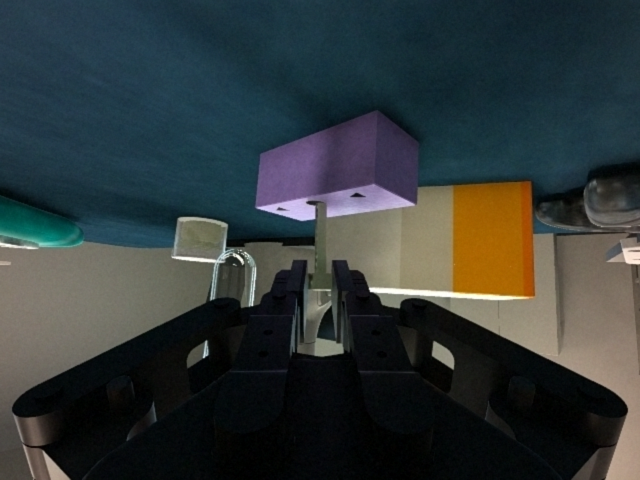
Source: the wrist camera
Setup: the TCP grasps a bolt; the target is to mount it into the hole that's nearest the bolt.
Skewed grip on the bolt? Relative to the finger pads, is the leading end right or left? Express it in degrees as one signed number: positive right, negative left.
0
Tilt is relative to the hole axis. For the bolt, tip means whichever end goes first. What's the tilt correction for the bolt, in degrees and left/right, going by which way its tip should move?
3° right
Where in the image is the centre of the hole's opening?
[315, 203]
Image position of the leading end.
[321, 203]
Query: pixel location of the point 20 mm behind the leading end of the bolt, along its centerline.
[320, 244]
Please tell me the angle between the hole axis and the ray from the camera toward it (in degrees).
75
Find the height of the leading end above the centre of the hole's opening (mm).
0.9
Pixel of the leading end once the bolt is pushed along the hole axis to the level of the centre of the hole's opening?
[321, 202]
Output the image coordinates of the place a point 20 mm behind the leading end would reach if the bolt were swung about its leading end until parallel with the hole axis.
[318, 244]
